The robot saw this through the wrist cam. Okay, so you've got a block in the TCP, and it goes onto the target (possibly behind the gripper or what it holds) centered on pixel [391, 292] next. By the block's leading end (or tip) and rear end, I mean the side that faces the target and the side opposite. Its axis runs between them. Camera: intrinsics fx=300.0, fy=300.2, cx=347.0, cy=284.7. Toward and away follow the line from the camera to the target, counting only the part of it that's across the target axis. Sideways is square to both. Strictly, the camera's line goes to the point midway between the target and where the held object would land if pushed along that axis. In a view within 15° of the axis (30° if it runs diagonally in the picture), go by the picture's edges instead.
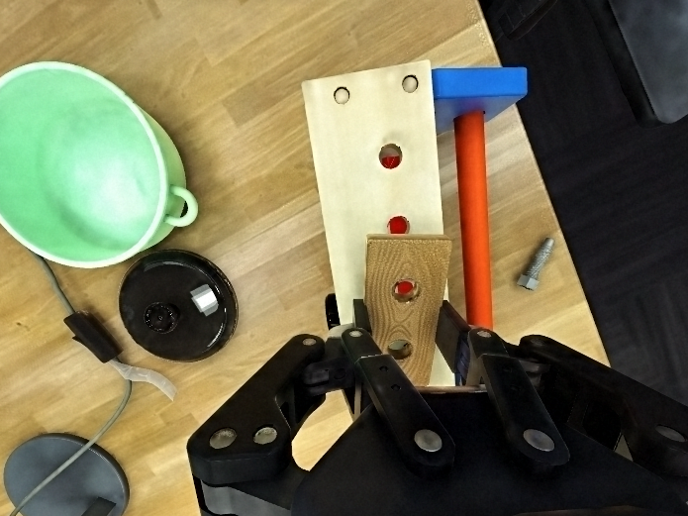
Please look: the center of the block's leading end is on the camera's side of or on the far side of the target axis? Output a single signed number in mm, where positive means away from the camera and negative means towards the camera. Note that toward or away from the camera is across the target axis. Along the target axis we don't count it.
5.2

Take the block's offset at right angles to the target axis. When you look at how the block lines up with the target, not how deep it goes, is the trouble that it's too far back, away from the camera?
Yes

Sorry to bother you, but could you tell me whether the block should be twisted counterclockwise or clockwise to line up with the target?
Counterclockwise

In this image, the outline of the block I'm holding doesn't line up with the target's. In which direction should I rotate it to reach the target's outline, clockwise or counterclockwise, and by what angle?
Counterclockwise, 9°.

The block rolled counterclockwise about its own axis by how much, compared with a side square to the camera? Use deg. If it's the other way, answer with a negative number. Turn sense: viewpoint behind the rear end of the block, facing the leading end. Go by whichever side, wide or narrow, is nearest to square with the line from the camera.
-21

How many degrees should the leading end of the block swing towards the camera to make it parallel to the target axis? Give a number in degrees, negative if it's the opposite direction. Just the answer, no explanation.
-12

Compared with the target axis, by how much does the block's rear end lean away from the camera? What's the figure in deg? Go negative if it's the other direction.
12
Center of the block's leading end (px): (398, 312)
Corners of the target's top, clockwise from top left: (299, 80), (431, 57), (461, 454), (362, 465)
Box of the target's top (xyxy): [299, 57, 461, 465]
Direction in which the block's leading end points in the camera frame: [-0.01, -0.42, 0.91]
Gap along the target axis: 23.1 mm
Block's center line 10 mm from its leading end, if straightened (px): (401, 317)
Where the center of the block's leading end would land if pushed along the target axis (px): (393, 300)
